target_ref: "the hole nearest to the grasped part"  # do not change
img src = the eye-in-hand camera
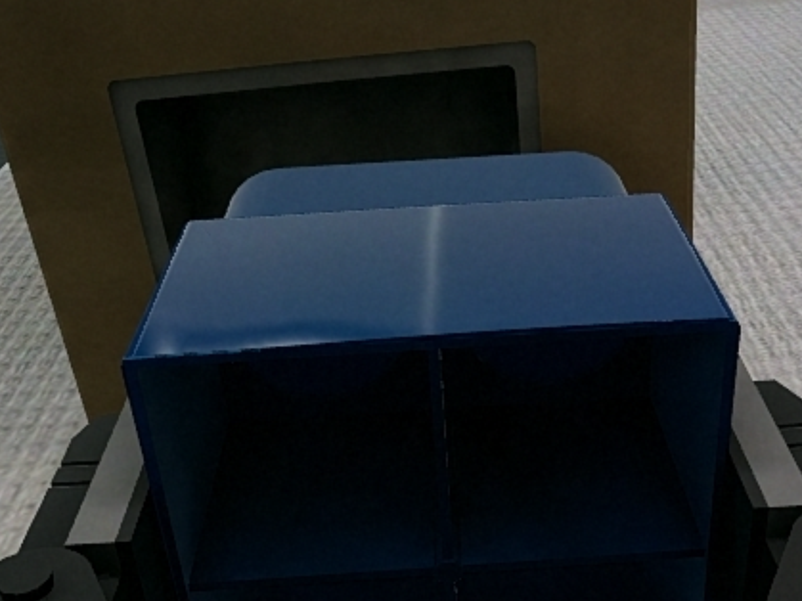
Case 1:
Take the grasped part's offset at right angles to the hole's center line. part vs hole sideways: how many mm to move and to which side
14.9 mm, left
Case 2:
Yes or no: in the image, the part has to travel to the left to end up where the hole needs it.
Yes
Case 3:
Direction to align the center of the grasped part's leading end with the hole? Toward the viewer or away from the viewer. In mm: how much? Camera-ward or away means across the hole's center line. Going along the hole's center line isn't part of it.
Toward, 0.9 mm
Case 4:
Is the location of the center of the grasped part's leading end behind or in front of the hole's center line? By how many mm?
Behind, 0.9 mm
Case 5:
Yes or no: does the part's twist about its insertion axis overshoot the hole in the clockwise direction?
Yes
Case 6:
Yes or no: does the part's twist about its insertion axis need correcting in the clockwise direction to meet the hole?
No
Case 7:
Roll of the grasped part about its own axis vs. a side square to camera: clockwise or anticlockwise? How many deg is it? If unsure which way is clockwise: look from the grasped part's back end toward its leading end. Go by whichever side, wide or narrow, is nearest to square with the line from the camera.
Anticlockwise, 1 deg
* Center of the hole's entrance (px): (350, 258)
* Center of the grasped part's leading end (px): (436, 338)
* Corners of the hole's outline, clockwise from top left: (132, 100), (514, 63), (535, 392), (211, 424)
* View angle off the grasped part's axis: 28 deg
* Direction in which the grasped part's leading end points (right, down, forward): [-0.05, -0.51, 0.86]
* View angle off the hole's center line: 24 deg
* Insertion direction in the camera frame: [-0.05, -0.50, 0.86]
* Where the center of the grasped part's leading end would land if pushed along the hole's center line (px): (433, 266)
